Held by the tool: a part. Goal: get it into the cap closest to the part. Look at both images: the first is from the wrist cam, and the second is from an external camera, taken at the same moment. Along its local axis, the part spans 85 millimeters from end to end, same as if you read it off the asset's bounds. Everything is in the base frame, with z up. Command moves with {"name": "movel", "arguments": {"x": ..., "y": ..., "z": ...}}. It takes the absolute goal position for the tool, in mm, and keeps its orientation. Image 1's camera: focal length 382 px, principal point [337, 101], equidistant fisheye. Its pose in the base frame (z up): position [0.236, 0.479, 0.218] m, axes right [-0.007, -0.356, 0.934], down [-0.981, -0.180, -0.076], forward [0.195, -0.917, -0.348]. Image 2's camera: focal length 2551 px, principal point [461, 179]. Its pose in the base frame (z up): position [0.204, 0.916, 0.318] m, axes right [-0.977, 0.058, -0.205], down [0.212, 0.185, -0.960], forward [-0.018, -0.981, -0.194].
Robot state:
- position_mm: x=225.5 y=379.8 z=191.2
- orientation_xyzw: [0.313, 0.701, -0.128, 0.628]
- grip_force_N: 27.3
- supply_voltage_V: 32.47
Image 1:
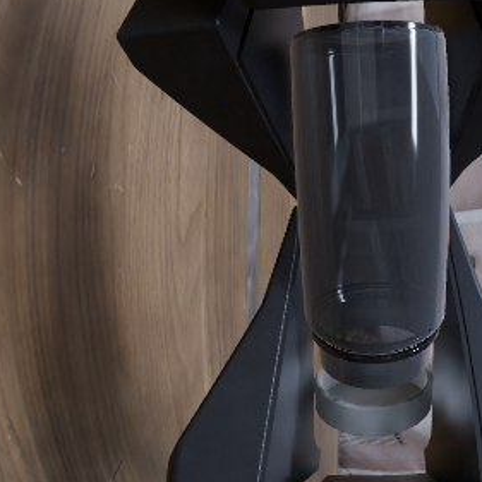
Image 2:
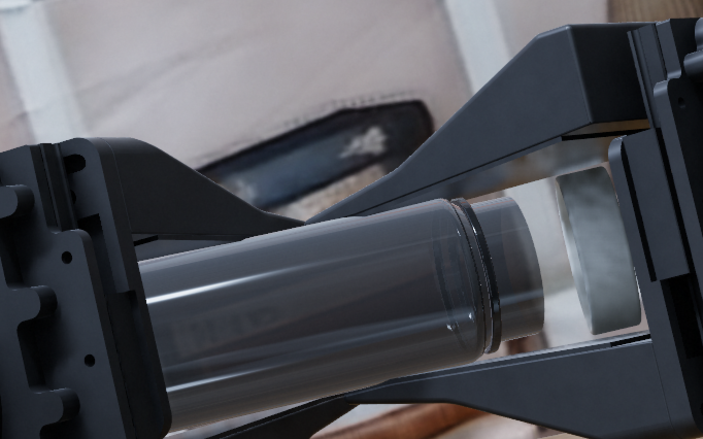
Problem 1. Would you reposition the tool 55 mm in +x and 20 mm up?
{"name": "movel", "arguments": {"x": 280.5, "y": 379.8, "z": 211.2}}
